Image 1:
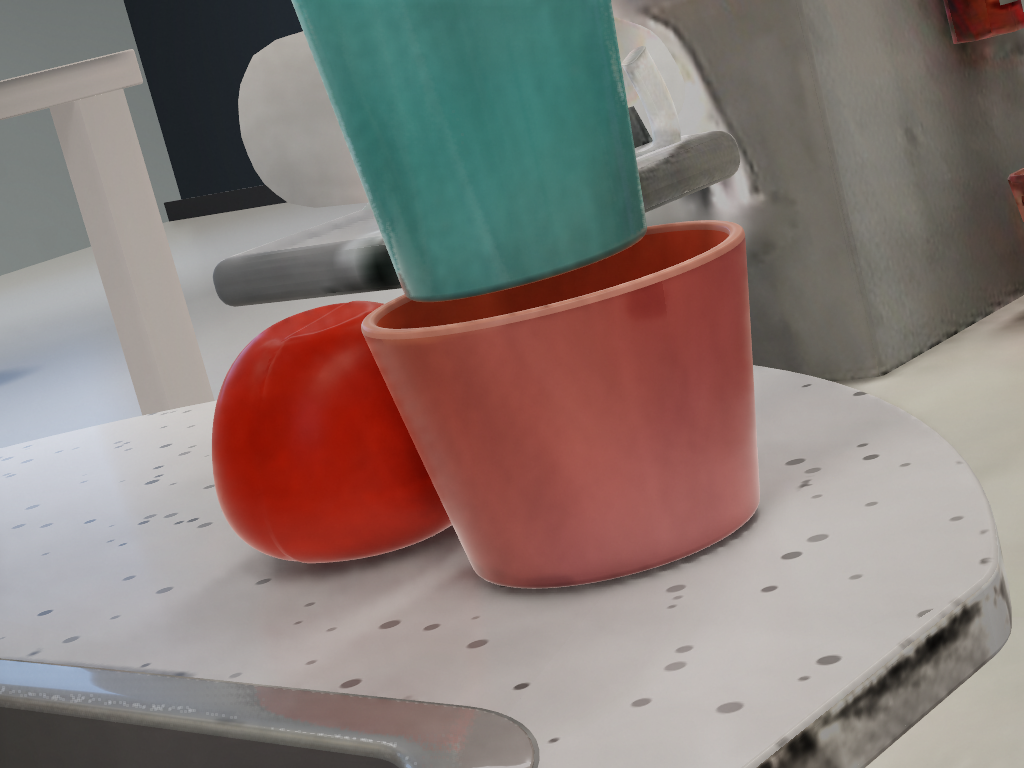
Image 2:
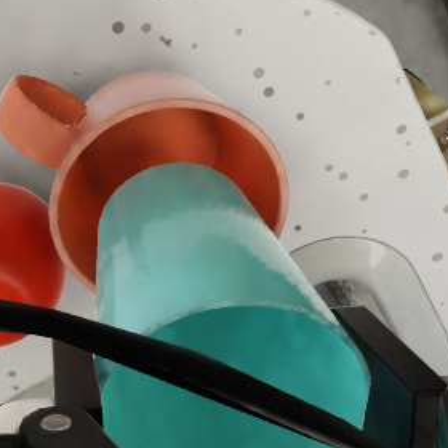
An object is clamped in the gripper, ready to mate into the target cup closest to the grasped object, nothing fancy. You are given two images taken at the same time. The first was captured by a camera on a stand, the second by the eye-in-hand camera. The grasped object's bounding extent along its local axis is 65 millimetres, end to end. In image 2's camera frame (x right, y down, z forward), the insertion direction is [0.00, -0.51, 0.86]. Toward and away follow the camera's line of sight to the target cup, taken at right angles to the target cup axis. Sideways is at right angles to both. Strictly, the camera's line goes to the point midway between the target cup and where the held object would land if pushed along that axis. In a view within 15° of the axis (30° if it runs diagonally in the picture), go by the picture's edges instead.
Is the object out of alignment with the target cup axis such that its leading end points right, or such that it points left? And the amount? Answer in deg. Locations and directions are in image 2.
right, 1°
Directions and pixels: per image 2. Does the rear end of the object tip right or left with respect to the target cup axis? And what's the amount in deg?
left, 1°
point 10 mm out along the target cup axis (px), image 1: (533,207)
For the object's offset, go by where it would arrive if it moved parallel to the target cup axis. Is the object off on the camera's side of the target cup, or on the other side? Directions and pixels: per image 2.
the other side
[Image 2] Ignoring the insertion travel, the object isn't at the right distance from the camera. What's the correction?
Bring it closer to the camera.
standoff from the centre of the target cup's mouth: 2.0 mm
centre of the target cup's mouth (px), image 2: (168,213)
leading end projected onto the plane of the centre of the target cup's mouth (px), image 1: (530,279)
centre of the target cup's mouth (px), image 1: (550,272)
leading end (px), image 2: (173,229)
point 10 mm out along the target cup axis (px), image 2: (174,233)
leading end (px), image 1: (527,266)
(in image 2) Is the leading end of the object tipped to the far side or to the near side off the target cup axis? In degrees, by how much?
near side, 1°
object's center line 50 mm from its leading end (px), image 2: (212,359)
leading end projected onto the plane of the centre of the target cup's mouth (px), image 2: (172,225)
